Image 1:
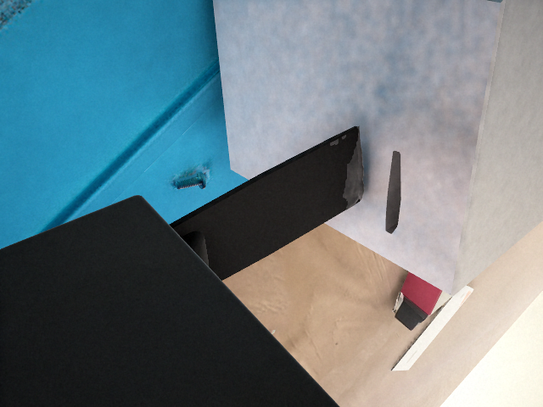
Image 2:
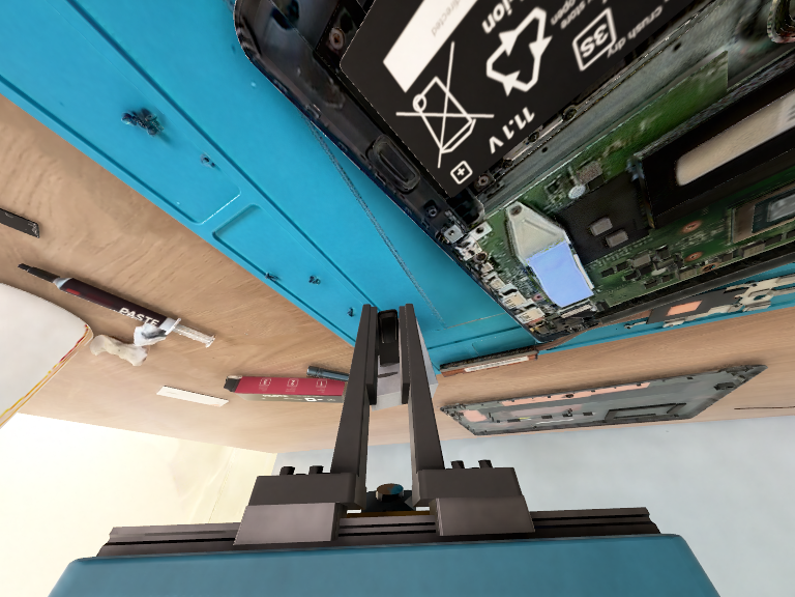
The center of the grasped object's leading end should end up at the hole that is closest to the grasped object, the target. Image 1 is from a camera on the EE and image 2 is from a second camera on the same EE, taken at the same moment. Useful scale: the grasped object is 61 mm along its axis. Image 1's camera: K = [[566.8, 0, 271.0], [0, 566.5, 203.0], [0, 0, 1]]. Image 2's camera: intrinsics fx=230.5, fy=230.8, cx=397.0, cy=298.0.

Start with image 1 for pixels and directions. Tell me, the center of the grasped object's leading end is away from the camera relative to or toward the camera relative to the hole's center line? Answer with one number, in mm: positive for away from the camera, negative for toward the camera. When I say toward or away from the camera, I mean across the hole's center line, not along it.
+2
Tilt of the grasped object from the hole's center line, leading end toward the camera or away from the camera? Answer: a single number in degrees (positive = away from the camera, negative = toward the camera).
-1
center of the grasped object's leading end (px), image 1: [363, 163]
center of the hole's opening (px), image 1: [394, 194]
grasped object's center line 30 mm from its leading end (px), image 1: [215, 246]
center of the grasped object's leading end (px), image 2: [390, 365]
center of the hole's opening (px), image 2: [387, 374]
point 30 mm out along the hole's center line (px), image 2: [386, 354]
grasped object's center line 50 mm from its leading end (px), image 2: [388, 324]
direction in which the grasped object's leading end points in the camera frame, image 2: [0.00, 0.66, 0.75]
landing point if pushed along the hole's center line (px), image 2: [390, 365]
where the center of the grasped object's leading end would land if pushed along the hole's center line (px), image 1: [366, 162]
